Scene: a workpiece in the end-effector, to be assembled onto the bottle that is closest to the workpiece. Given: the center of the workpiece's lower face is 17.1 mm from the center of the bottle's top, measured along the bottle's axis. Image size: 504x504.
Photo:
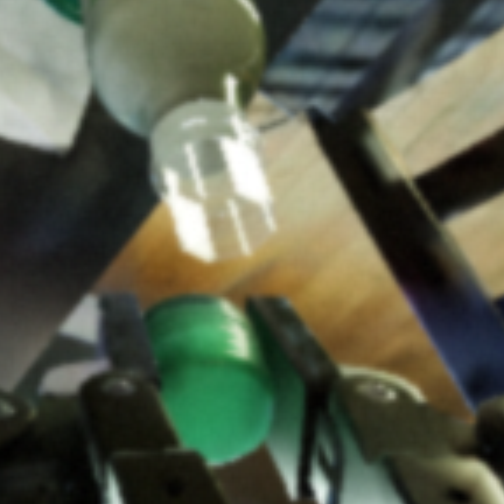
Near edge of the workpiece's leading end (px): (175, 294)
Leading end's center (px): (189, 345)
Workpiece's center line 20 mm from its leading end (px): (207, 412)
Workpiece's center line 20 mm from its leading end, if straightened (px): (207, 430)

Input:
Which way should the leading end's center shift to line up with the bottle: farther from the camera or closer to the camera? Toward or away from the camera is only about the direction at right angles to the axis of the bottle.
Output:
Closer

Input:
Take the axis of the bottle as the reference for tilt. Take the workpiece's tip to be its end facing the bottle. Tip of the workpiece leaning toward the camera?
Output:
No

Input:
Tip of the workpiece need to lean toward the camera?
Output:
Yes
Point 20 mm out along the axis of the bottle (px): (246, 298)

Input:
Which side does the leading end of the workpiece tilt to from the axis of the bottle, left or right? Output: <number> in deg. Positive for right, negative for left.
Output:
-2.4
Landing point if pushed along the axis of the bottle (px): (177, 283)
